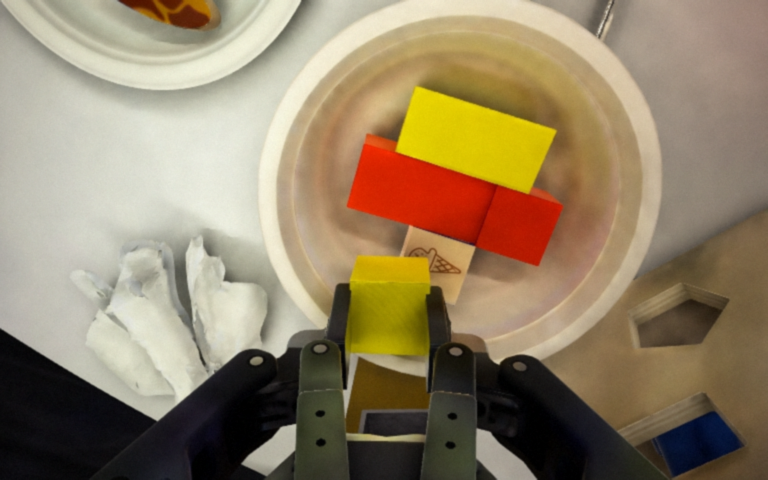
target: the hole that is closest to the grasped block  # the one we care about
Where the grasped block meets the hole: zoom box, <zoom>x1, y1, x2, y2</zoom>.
<zoom>250, 180, 550, 480</zoom>
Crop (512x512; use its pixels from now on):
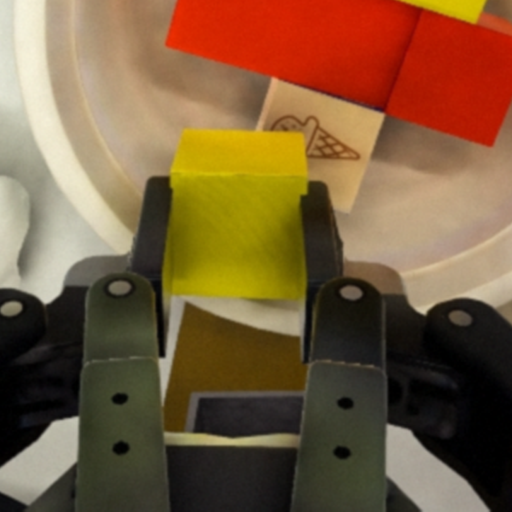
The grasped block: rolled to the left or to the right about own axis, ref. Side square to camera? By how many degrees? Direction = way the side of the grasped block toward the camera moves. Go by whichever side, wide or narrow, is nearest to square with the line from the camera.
2 deg left
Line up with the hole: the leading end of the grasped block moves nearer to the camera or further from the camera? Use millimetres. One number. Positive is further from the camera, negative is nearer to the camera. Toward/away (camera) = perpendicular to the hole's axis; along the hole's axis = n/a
-4
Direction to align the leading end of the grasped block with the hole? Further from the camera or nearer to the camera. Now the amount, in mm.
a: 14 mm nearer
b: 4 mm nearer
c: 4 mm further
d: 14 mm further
b
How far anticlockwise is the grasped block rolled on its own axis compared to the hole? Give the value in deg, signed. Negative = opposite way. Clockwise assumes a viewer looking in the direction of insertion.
2
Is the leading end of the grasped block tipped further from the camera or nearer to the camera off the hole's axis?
nearer
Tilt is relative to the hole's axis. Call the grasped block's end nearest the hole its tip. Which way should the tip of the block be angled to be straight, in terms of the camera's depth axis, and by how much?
Away from the camera, 3°
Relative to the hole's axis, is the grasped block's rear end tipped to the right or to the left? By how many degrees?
5 deg right
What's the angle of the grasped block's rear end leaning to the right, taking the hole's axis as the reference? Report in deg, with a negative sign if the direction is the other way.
5
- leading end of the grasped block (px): (238,267)
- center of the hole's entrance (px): (253,438)
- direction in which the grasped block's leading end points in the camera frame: [-0.02, 0.96, 0.29]
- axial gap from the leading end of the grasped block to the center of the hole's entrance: 48 mm
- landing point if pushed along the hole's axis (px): (251,427)
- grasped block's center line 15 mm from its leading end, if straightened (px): (233,211)
